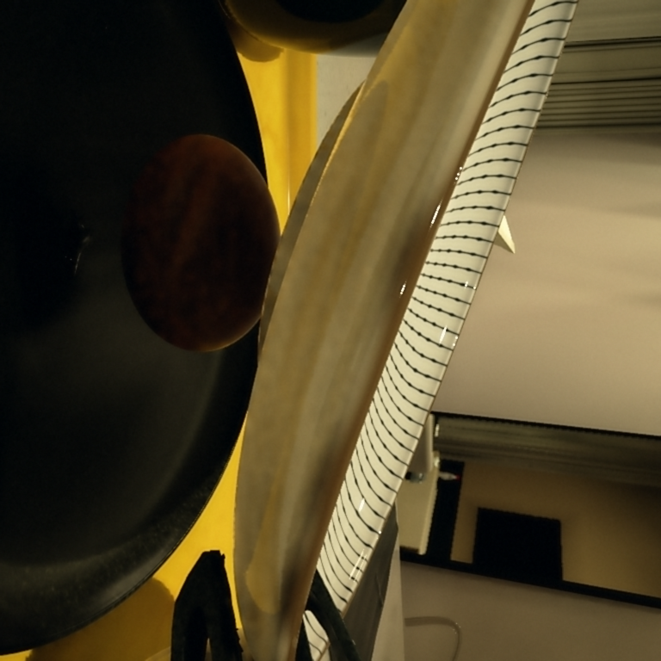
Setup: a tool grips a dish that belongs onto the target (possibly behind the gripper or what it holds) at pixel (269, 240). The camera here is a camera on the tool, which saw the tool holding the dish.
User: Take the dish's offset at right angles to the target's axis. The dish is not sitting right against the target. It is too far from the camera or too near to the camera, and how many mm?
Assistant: Too near to the camera, by 2 mm.

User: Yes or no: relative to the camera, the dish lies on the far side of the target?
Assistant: No

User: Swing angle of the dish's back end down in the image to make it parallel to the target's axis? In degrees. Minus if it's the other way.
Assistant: -17

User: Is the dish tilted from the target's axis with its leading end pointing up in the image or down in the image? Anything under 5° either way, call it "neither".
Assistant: up

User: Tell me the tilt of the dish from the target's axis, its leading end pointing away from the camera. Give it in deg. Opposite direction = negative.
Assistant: 0

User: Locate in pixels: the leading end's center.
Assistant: [342, 245]

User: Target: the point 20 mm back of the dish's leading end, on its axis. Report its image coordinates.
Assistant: [417, 271]

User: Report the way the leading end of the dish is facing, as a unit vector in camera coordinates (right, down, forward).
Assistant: [-0.91, -0.35, 0.24]

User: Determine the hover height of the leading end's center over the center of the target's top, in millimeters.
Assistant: 21

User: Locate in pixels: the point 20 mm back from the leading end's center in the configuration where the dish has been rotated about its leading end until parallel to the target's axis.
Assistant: [421, 247]

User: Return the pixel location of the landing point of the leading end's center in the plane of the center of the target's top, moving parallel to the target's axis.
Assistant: [266, 243]

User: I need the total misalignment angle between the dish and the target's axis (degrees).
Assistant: 17
